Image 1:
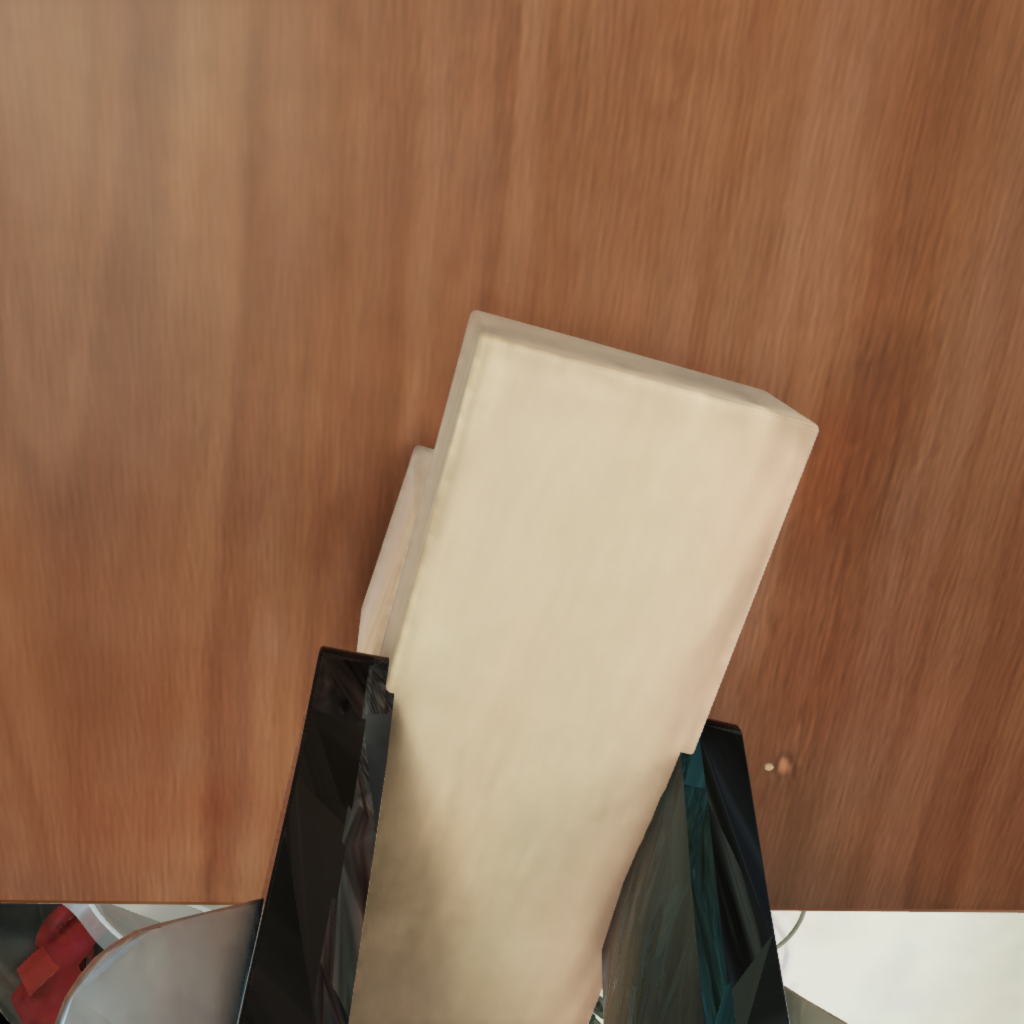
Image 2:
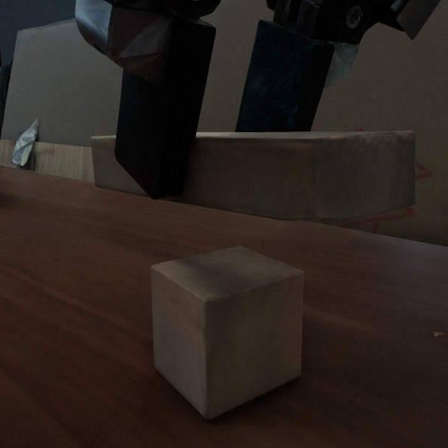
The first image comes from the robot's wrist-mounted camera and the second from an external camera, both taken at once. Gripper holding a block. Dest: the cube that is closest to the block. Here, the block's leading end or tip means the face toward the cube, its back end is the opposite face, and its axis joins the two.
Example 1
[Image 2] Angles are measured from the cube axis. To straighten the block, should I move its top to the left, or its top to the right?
Top to the right
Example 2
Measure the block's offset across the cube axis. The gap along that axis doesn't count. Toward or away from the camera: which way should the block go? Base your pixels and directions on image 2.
Away from the camera
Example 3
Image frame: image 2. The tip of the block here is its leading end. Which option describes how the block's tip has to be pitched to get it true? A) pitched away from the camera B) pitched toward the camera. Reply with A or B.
A
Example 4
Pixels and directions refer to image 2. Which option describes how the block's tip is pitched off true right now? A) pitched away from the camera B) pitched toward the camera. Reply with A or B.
B
